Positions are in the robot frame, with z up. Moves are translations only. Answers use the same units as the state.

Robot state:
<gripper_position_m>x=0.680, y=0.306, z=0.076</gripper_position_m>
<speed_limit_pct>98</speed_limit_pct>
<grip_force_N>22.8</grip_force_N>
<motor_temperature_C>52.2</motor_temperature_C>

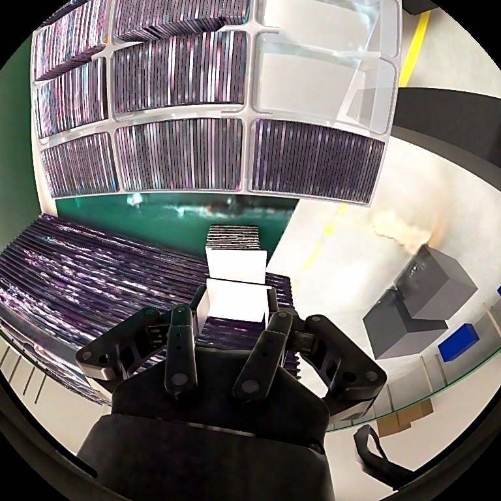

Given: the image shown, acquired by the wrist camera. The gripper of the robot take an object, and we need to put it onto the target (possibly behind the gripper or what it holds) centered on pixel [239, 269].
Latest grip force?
22.8 N
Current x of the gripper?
0.680
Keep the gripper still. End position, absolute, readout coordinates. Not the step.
x=0.680, y=0.306, z=0.076
